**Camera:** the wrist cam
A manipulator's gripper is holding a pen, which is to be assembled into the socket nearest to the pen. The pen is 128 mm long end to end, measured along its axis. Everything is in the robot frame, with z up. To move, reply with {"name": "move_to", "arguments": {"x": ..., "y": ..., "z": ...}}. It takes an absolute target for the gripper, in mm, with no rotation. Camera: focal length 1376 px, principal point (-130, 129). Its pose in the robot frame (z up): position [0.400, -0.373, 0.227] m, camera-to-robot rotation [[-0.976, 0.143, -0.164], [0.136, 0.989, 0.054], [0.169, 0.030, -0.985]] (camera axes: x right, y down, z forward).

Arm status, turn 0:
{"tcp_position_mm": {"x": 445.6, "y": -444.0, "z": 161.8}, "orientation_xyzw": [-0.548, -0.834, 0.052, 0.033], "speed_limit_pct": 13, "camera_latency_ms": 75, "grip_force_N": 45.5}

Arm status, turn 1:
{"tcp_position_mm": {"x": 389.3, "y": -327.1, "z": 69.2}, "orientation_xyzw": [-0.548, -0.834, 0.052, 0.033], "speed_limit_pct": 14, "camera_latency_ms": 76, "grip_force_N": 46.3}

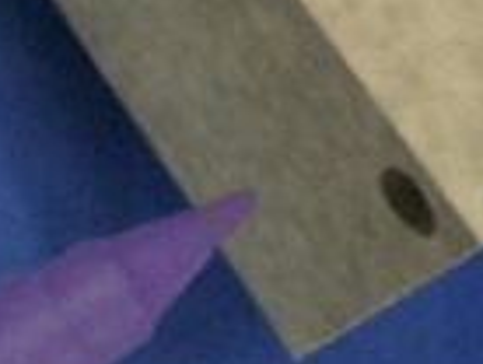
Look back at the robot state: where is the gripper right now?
{"x": 389.3, "y": -327.1, "z": 69.2}
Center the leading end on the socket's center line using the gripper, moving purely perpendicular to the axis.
{"name": "move_to", "arguments": {"x": 387.3, "y": -321.8, "z": 80.7}}
